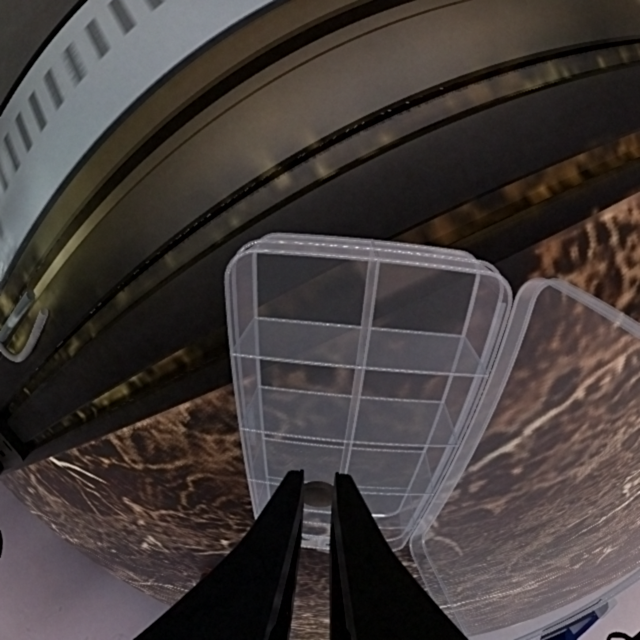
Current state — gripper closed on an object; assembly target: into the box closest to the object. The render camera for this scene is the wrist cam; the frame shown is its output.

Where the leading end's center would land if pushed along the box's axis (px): (319, 486)

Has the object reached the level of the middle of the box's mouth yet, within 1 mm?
Yes
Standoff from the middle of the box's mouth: 0.7 mm
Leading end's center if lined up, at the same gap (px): (294, 465)
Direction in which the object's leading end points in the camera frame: [0.07, -0.44, 0.89]

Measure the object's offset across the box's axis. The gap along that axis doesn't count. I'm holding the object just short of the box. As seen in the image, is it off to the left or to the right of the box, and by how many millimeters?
To the right, 8.4 mm

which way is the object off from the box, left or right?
right

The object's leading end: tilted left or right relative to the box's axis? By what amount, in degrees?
1.5° left

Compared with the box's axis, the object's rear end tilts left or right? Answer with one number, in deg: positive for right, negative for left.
+1.5
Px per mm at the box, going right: 3.4

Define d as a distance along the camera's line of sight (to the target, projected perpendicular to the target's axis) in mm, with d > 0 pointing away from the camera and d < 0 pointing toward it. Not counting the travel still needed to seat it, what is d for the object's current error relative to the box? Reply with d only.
10.4

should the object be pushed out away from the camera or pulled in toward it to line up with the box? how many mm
pulled in toward the camera, 10.4 mm
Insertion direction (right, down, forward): [0.09, -0.43, 0.90]
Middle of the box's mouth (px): (295, 463)
